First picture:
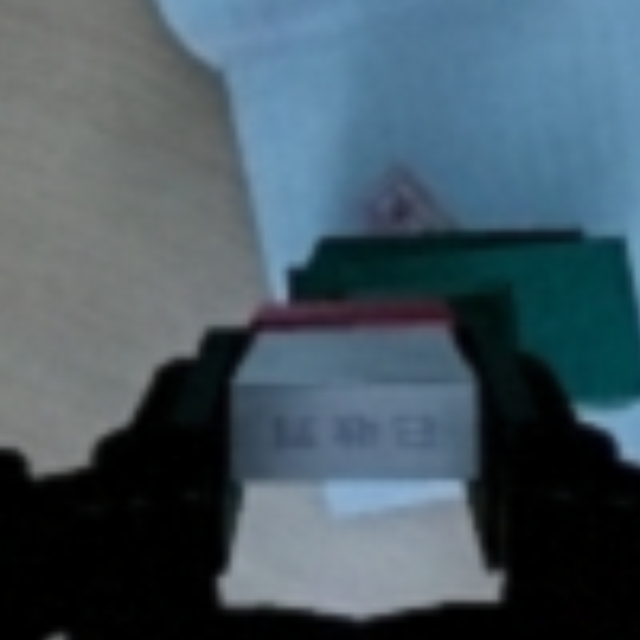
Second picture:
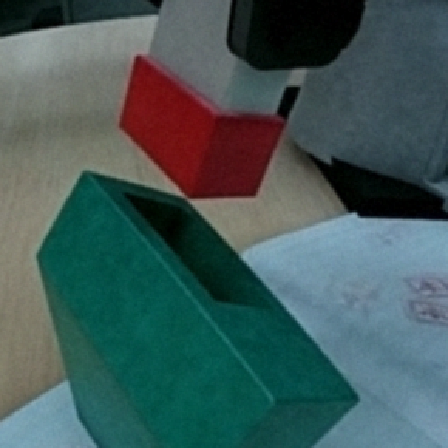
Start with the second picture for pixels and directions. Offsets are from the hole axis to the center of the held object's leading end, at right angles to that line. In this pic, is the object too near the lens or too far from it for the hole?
Too far
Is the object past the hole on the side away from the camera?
Yes
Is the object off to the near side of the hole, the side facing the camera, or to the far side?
far
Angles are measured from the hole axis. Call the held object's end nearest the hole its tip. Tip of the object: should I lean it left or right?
Left.
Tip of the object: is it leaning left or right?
Right.
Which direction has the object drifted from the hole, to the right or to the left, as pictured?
It has drifted to the left.
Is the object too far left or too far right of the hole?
left
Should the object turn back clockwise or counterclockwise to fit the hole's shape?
counterclockwise
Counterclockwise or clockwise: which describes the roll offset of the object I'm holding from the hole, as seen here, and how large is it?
Clockwise, 5°.
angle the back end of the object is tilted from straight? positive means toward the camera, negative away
+14°
